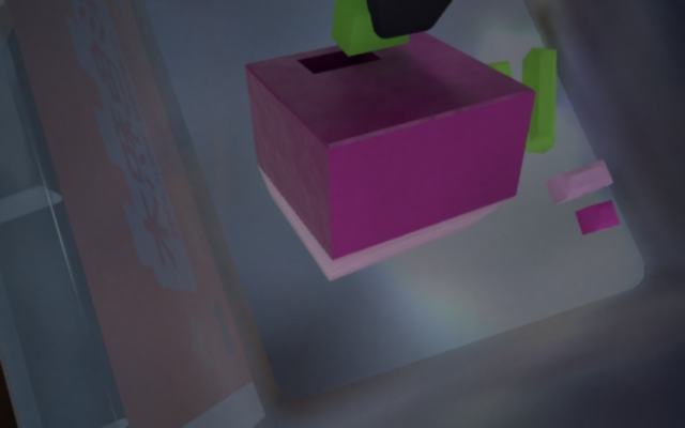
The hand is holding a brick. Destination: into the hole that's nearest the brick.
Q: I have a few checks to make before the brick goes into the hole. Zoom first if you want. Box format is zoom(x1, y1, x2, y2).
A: zoom(210, 0, 490, 280)
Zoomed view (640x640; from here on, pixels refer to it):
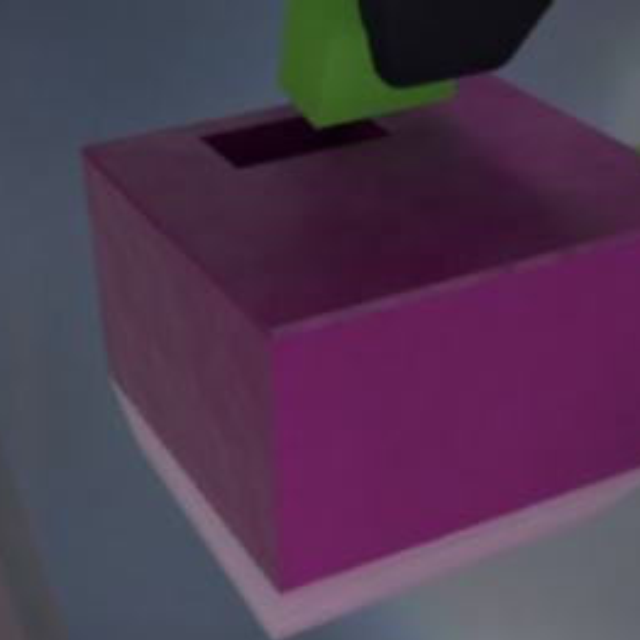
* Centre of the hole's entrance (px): [295, 136]
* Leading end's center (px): [365, 92]
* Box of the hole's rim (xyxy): [198, 105, 393, 169]
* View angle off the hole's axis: 68.4 degrees
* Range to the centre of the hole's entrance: 14.1 cm
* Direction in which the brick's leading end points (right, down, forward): [-0.11, 0.66, 0.74]
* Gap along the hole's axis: 4.0 mm
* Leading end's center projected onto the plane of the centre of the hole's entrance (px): [364, 129]
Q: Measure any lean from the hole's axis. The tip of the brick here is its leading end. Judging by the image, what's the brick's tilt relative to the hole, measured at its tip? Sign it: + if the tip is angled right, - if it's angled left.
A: -7.5°
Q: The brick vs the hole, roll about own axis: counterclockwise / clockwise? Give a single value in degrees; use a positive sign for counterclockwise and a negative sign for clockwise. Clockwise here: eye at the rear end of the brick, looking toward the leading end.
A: 2.6
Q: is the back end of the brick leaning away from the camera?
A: no
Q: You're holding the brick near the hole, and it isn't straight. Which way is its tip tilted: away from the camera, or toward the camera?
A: away
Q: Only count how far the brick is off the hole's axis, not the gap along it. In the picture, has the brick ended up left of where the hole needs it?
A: No
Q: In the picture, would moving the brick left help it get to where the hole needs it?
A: Yes
